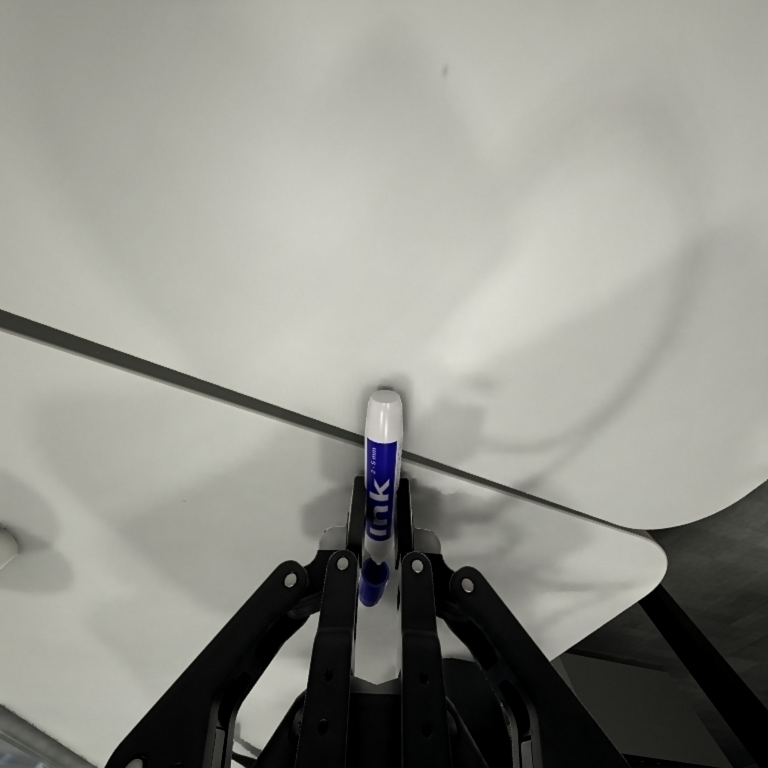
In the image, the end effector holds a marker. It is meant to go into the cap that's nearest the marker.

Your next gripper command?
Tilt the marker's tail end 8° right and 3° away from the camera, pivoting on its leading end. Then guide it straight in.
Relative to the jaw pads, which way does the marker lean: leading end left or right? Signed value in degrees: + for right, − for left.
0
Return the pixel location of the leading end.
(378, 561)
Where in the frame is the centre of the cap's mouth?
(375, 571)
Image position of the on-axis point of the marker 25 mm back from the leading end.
(379, 535)
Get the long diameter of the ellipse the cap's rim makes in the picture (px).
25
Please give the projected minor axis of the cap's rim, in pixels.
23
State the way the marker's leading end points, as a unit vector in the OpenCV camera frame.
[-0.04, 0.90, 0.42]
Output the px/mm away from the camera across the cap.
1.6
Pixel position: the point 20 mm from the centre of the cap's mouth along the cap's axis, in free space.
(380, 551)
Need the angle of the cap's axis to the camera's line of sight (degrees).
31
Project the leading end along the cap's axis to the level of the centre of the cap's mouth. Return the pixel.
(375, 571)
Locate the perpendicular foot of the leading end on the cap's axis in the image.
(378, 561)
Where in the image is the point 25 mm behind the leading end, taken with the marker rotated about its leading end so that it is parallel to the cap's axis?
(386, 535)
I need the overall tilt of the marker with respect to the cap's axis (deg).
8
